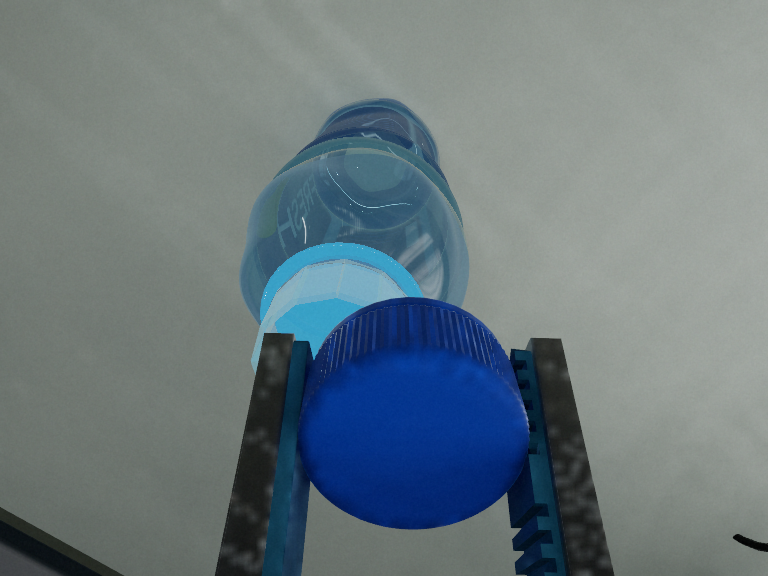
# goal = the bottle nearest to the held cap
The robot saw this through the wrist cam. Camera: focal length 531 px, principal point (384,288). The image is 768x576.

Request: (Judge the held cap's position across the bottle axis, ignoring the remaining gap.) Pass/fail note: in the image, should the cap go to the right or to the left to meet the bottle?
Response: To the left
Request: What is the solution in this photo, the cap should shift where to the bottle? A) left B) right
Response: A
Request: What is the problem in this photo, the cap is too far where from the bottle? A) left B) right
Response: B
